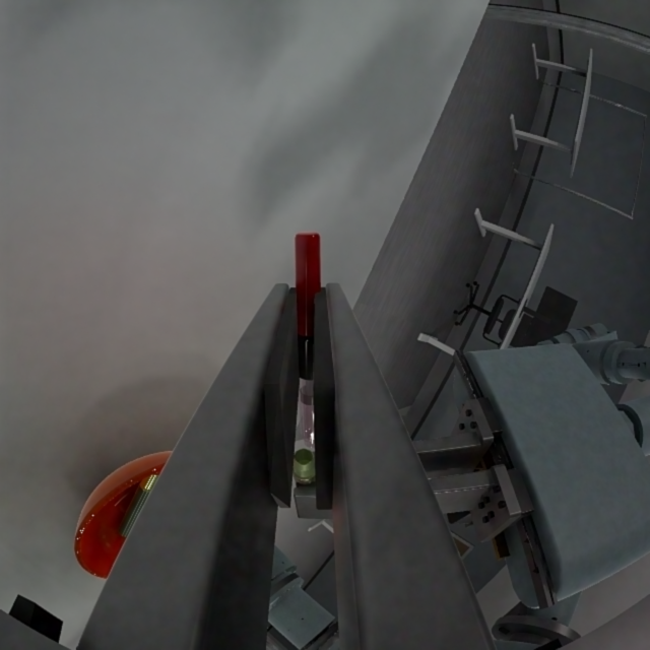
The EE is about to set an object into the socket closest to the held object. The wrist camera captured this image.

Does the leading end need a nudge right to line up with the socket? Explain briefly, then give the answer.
Leading end at (311,442), socket at (303,456)
Gap along the axis ≈ 16.7 mm
Pushed straight in, it lands at (312,464)
Its miss has a component of 8.6 px right
Scale that way ≈ 2.54 px/mm
Offset = 8.6 / 2.54 = 3.4 mm
So: no
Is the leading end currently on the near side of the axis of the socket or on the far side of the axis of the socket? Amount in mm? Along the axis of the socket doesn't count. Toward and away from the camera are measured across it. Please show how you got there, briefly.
Leading end at (311,442), socket at (303,456)
Gap along the axis ≈ 16.7 mm
Pushed straight in, it lands at (312,464)
Its miss has a component of 8.6 px to the near side
Scale that way ≈ 2.15 px/mm
Offset = 8.6 / 2.15 = 4.0 mm
So: near side, 4.0 mm
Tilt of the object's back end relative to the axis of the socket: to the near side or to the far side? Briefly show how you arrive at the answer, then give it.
If it were straight, the object would be seen about 33° from end-on
It's seen about 44° from end-on
Its back end leans 44 - 33 = 11° to the far side, so its leading end points to the near side
So: far side
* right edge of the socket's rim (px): (312,456)
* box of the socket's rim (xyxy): [294, 449, 312, 464]
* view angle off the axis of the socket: 30 degrees
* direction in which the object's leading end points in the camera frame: [0.00, 0.90, 0.43]
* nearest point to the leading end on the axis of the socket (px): (301,433)
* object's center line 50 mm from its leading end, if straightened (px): (308,330)
